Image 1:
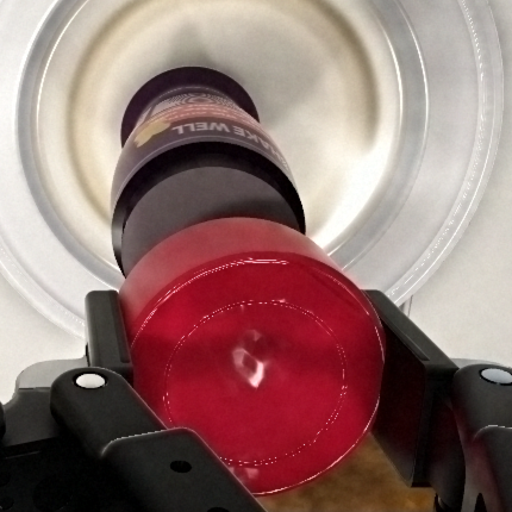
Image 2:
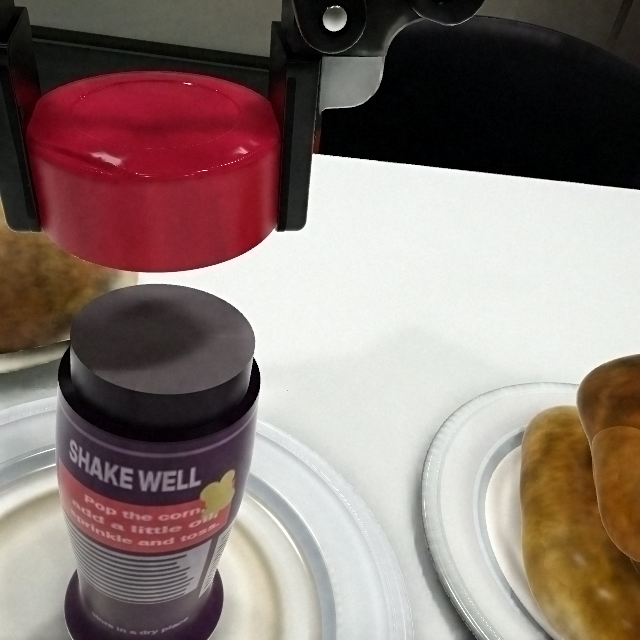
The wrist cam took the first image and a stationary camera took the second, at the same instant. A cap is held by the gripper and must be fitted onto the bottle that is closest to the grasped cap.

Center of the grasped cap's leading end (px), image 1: [230, 333]
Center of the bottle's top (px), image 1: [210, 252]
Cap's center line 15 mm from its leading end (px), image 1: [247, 369]
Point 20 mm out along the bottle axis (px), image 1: [217, 289]
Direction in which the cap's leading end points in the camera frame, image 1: [-0.03, -0.30, 0.95]
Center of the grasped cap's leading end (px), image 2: [163, 206]
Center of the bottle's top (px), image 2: [165, 333]
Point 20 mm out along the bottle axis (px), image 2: [170, 259]
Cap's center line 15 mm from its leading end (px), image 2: [158, 140]
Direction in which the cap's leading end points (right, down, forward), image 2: [-0.08, 0.77, 0.63]
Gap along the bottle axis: 30.3 mm
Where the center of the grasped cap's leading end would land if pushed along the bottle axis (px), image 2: [156, 321]
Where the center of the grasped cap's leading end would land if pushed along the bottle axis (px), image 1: [218, 270]

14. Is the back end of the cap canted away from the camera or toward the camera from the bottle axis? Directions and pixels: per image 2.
Toward

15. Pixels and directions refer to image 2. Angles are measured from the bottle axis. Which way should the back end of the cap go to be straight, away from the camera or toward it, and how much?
Away from the camera, 3 degrees.

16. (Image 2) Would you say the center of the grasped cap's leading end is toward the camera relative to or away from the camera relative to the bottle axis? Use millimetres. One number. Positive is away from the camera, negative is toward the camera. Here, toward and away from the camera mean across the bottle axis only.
4.6

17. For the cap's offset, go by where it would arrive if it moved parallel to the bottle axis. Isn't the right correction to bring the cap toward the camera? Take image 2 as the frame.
Yes

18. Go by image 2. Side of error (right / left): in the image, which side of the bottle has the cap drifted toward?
Left

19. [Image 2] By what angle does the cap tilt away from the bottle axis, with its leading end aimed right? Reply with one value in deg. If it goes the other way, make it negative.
6

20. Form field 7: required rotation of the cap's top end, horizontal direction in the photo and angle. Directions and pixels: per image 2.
Right, 6°

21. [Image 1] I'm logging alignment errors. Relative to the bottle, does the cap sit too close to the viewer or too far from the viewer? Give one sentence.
It sits too far from the viewer.

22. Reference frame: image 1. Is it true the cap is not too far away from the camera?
No
